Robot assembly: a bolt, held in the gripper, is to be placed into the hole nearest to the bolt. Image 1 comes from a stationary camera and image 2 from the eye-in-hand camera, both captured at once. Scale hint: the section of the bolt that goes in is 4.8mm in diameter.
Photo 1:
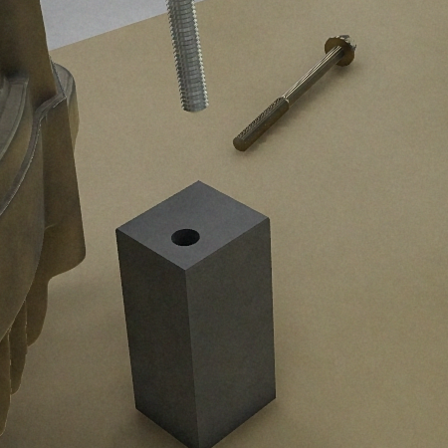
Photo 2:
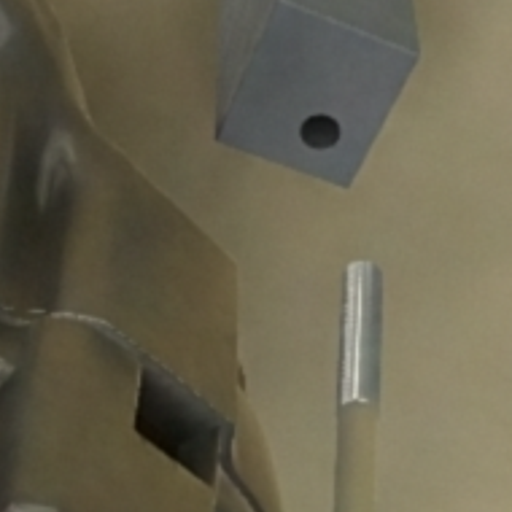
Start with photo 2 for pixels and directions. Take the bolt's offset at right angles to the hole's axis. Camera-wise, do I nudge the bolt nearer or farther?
nearer
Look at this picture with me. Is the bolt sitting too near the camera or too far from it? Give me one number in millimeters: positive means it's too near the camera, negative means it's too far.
-0.9 mm
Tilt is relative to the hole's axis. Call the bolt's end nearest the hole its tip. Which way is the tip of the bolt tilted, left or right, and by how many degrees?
Right, 4.2 degrees
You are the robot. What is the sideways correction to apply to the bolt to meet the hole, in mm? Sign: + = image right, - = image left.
-4.2 mm
